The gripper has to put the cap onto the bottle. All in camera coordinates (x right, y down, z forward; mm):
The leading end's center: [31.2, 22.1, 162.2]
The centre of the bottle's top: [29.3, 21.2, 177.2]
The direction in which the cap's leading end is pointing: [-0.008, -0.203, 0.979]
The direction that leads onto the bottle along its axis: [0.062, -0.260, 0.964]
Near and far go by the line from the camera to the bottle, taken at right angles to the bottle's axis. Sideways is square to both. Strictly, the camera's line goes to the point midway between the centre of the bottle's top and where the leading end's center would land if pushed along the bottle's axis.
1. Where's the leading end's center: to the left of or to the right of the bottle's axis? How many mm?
3.5 mm right
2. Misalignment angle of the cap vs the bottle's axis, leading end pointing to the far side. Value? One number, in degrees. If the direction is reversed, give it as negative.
2
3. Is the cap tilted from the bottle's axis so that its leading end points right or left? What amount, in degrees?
5° left
